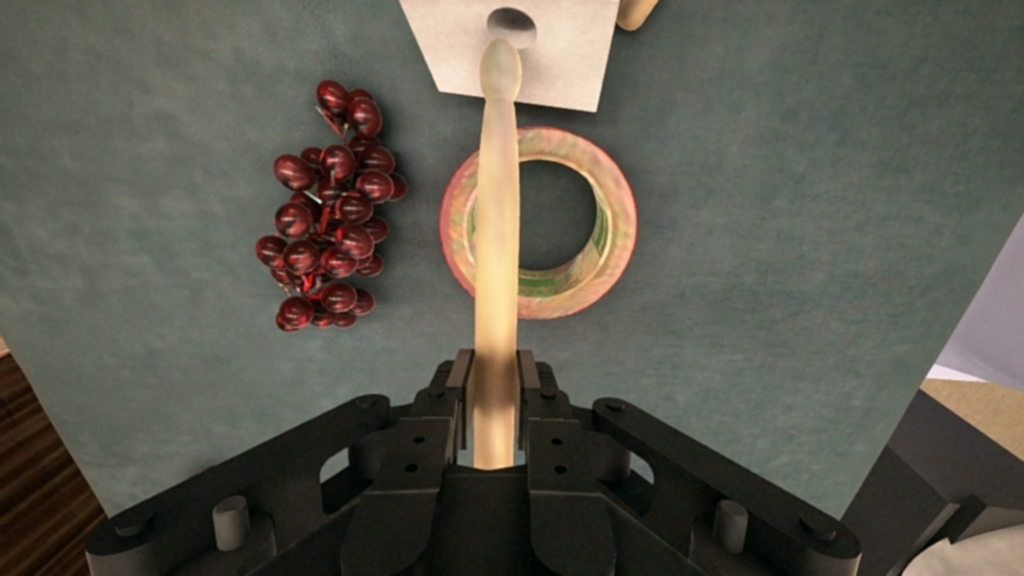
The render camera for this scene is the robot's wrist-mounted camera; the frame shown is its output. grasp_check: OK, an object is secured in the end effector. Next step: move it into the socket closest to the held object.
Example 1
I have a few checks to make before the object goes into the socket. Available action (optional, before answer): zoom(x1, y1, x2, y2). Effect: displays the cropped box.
zoom(390, 0, 670, 280)
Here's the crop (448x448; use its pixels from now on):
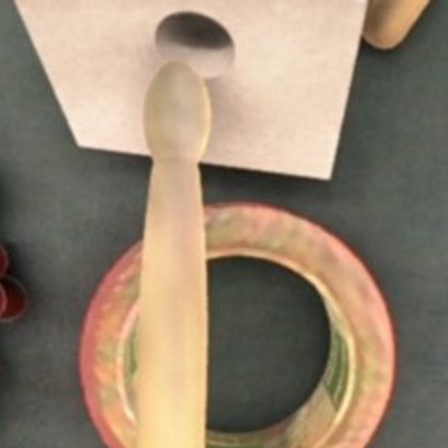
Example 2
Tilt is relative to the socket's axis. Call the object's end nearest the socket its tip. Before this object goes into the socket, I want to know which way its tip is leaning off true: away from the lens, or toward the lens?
Toward the lens
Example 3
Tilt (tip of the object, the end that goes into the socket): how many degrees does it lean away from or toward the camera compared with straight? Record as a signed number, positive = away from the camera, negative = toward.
-14°
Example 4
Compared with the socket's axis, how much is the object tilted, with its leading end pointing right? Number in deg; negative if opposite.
-12
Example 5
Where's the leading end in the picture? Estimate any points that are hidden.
(177, 61)
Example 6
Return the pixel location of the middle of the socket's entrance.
(195, 46)
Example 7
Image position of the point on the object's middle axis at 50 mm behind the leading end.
(173, 298)
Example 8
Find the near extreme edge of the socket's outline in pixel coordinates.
(202, 14)
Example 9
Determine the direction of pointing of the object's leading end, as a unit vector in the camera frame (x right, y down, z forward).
[0.02, -0.99, -0.17]
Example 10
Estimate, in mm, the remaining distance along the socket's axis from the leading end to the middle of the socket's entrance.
5 mm
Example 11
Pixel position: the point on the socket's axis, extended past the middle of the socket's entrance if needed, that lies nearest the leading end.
(190, 65)
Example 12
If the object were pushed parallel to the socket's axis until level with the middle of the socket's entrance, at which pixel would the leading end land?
(181, 42)
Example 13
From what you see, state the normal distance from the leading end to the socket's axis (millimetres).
3 mm
